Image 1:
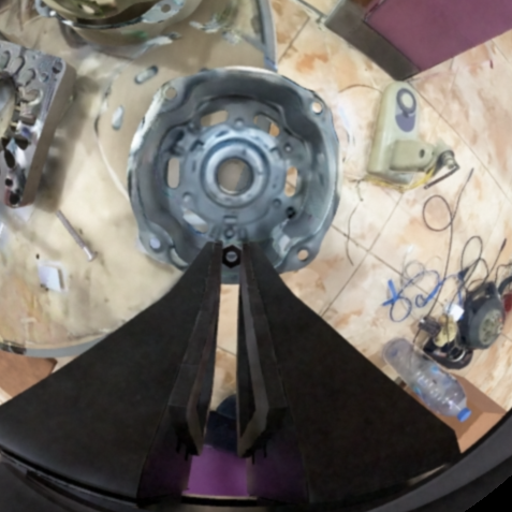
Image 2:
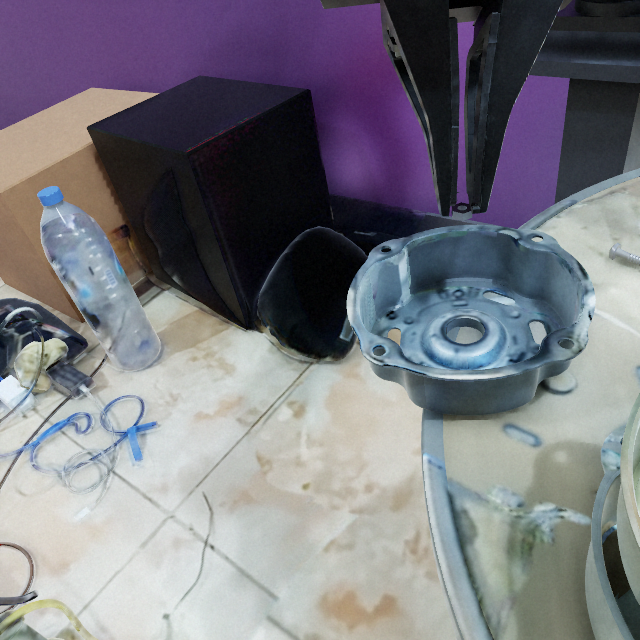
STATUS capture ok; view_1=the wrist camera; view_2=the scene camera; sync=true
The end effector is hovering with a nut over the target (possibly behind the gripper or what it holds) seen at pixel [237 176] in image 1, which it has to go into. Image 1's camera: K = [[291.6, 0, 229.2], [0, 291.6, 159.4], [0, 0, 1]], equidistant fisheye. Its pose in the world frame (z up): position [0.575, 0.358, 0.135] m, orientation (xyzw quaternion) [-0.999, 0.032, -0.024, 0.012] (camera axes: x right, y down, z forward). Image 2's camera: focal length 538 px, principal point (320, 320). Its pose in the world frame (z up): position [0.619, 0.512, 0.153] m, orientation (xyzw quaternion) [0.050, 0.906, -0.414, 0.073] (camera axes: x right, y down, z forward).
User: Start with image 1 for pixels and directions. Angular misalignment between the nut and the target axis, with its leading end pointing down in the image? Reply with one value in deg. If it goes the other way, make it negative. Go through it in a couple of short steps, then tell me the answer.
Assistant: Leading end at (231, 253)
10 mm back along its center line: (231, 263)
If it were straight, that would be at (233, 263)
The difference has a component of 0.0 px down in the image
At about 2.99 px/mm, that's 0.0 / 2.99 = 0.0 mm
Its rear end leans asin(0.0 / 10) = 0° that way
Answer: 0
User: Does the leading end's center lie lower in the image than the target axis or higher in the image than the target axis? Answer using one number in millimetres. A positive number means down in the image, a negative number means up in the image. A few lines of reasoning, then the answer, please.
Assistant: Leading end at (231, 253), target at (237, 176)
Gap along the axis ≈ 16.2 mm
Pushed straight in, it lands at (229, 242)
Its miss has a component of 66.2 px down in the image
Scale that way ≈ 2.51 px/mm
Offset = 66.2 / 2.51 = 26.4 mm
Answer: 26.4
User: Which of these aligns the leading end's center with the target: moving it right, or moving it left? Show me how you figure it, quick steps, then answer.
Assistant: Leading end at (231, 253), target at (237, 176)
Gap along the axis ≈ 16.2 mm
Pushed straight in, it lands at (229, 242)
Its miss has a component of 8.1 px left
Scale that way ≈ 2.55 px/mm
Offset = 8.1 / 2.55 = 3.2 mm
Answer: right
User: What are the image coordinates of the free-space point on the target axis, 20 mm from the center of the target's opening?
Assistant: (242, 178)
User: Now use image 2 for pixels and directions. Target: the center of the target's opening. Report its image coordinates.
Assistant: (464, 290)
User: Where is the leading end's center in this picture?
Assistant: (461, 215)
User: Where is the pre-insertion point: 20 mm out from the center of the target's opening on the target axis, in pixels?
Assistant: (464, 245)
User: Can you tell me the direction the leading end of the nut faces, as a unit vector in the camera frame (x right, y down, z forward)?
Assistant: [0.11, 0.75, 0.65]
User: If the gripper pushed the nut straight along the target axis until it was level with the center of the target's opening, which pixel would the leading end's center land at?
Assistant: (461, 249)
